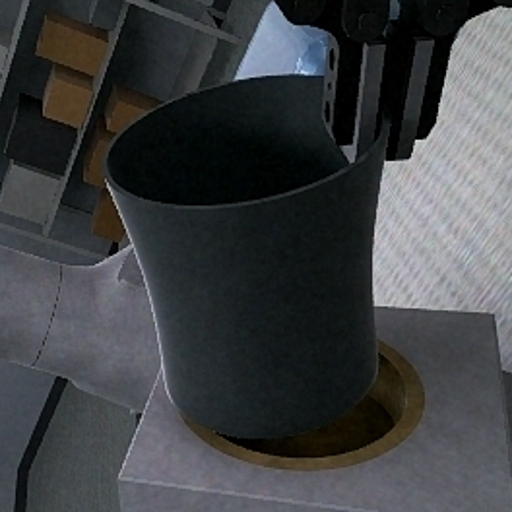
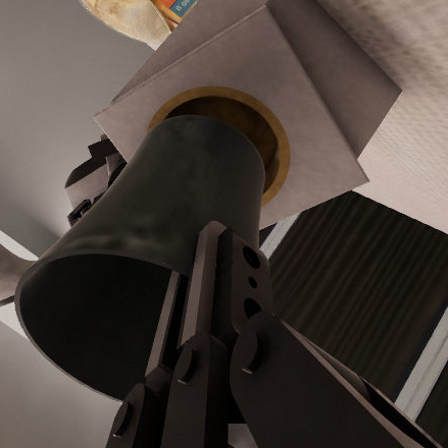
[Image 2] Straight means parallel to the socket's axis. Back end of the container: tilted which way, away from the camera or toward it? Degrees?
Away from the camera, 8°

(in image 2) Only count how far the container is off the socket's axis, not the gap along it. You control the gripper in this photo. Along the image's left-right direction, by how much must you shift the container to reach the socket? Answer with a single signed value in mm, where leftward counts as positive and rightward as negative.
-7.3 mm

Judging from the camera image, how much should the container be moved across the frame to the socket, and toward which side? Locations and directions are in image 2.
7.3 mm toward the right

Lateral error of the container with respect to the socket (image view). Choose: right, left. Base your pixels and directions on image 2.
Left

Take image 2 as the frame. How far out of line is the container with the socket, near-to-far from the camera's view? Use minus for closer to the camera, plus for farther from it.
+7.7 mm
